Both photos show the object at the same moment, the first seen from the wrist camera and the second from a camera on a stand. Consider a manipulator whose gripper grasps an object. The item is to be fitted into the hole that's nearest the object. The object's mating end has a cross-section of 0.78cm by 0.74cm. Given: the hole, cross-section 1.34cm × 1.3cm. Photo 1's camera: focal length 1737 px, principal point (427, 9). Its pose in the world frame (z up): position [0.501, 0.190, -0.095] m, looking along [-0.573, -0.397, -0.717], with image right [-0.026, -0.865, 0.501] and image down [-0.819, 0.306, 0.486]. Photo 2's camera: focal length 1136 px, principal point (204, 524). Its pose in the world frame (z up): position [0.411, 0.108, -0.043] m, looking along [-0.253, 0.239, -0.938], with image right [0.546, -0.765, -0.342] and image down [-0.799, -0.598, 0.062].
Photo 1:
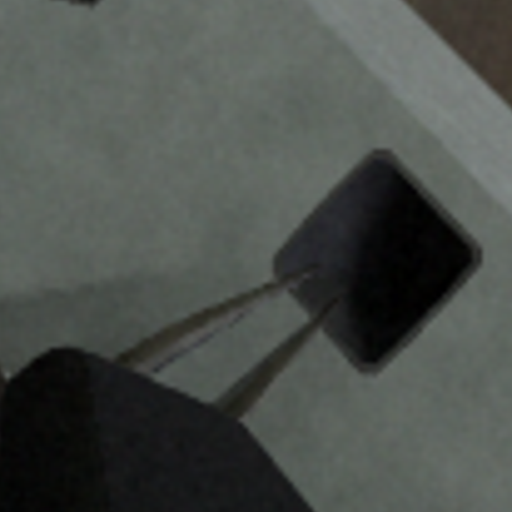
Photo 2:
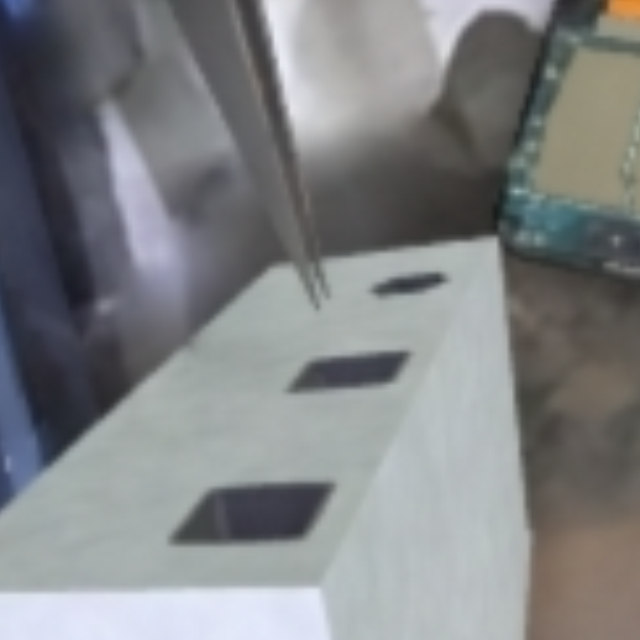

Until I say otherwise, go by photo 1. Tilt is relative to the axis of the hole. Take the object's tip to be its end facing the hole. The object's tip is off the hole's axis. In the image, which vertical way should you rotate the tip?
Down
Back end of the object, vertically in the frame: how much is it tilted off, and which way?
12.7°, down
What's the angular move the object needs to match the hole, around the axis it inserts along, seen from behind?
12.4 degrees counterclockwise
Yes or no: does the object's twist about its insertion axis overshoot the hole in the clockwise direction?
Yes
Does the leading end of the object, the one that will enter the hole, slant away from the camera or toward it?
away
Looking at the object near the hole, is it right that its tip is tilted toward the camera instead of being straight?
No
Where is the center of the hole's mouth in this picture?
(374, 260)
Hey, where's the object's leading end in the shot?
(329, 281)
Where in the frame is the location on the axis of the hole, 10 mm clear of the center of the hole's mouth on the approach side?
(328, 250)
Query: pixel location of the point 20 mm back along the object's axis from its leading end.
(255, 337)
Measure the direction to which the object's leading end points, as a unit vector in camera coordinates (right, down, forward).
[0.20, -0.03, 0.98]
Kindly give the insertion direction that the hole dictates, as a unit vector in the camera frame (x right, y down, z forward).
[0.34, 0.21, 0.92]
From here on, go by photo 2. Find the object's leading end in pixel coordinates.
(323, 304)
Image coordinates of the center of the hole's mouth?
(349, 371)
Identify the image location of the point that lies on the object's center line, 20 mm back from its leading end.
(273, 161)
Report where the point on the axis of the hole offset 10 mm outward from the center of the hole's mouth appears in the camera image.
(338, 297)
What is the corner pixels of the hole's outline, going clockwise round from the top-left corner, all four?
(313, 360), (408, 350), (390, 383), (288, 392)
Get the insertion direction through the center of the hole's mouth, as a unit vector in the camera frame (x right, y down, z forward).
[0.20, 0.90, 0.40]
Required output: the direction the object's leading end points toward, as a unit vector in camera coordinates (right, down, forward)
[0.35, 0.73, 0.58]
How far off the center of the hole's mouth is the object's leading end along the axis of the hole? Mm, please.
9.8 mm
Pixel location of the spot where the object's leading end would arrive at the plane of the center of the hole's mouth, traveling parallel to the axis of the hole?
(335, 376)
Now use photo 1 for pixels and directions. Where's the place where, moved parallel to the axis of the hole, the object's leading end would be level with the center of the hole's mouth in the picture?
(375, 289)
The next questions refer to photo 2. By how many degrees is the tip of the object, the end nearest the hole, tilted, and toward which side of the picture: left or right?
8.5° to the right
